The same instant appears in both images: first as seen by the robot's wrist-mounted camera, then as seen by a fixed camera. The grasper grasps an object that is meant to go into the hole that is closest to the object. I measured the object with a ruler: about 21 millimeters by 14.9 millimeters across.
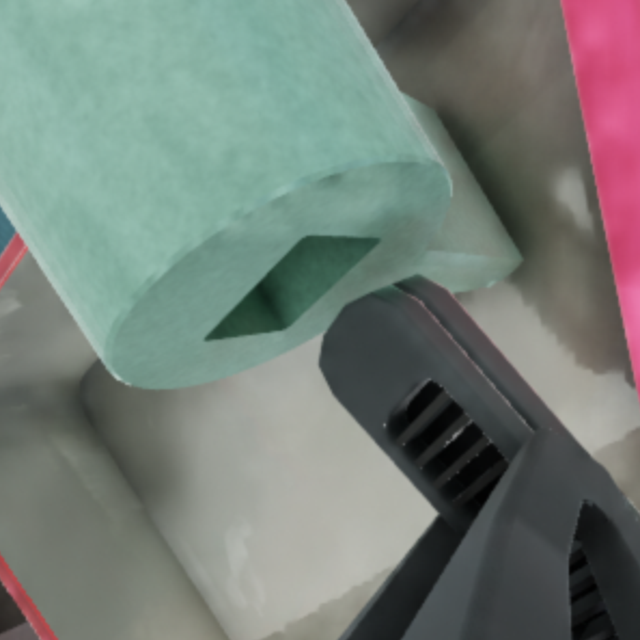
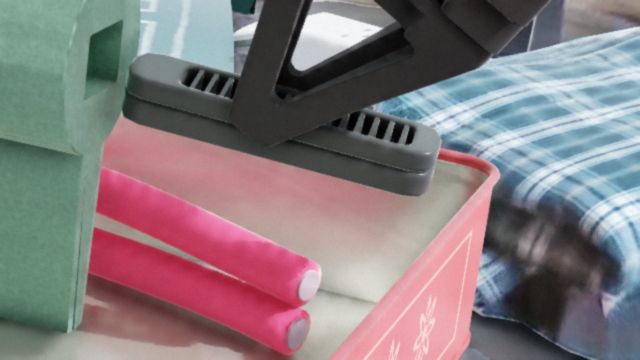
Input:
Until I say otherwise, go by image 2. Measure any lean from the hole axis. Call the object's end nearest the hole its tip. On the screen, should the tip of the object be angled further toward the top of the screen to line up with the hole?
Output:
No

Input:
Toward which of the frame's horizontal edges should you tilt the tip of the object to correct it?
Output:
Toward the bottom edge

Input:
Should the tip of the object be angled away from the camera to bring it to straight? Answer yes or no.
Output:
yes

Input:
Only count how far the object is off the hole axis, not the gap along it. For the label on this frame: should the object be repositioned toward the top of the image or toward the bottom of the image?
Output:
Top

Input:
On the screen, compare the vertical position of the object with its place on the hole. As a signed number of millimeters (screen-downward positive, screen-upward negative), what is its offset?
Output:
+5 mm

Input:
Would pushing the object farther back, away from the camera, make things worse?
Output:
Yes

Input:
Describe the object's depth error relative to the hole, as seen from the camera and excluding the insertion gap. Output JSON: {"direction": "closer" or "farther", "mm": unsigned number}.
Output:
{"direction": "farther", "mm": 6}
